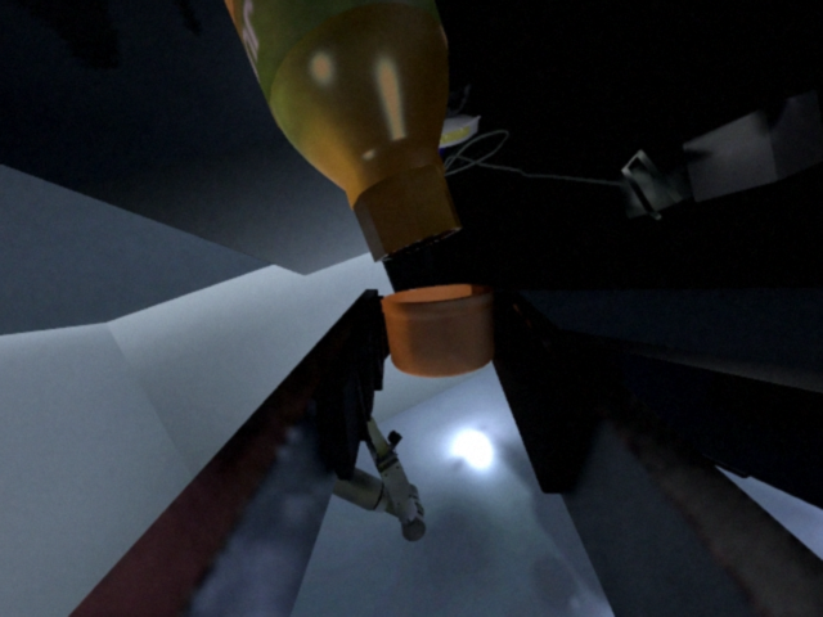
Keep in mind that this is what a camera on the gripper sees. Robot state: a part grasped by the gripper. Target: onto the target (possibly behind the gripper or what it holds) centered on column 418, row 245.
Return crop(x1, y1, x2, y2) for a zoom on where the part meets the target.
crop(350, 190, 540, 380)
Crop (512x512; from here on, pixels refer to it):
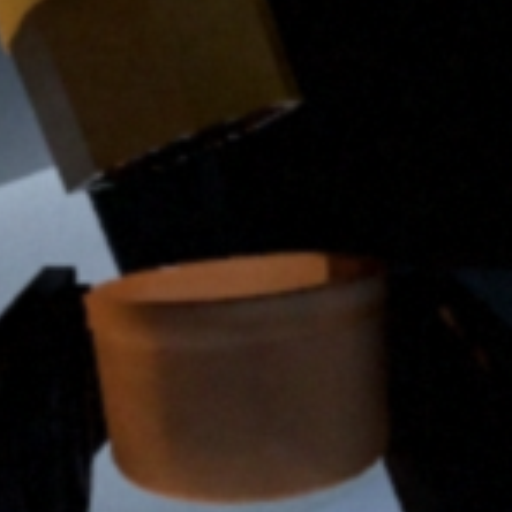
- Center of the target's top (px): (184, 149)
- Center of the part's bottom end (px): (231, 275)
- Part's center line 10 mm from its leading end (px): (240, 367)
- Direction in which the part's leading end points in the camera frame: [-0.11, -0.98, -0.19]
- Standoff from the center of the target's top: 13.8 mm
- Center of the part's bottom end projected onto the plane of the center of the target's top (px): (184, 149)

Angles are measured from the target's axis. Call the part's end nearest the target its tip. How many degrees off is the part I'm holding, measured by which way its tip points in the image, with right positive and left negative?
14°

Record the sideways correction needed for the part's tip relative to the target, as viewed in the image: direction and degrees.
Left, 14°

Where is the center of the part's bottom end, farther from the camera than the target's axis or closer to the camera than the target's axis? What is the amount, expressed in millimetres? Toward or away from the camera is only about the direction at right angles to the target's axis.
Can't tell exactly from this view: probably between 15.0 mm closer and 6.0 mm farther. I'd look again from closer, or from another side.

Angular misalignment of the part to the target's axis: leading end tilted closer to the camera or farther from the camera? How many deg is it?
2° closer

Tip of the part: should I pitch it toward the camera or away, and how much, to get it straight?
Away, 2°

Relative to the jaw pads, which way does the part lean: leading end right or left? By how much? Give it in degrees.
6° left
